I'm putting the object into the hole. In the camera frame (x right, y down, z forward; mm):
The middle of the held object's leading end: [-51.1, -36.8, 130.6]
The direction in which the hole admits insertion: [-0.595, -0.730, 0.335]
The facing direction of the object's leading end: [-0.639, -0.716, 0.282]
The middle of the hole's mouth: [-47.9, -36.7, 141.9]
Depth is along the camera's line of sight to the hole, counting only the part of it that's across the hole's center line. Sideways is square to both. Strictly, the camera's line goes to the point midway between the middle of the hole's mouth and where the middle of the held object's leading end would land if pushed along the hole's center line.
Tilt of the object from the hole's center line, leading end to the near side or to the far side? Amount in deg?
near side, 3°
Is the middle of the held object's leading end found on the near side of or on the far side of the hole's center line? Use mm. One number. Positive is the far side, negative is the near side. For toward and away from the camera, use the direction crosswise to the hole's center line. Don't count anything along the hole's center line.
-11
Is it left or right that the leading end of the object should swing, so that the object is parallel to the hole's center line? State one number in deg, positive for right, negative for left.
3
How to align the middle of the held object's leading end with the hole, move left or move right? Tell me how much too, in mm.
right, 4 mm
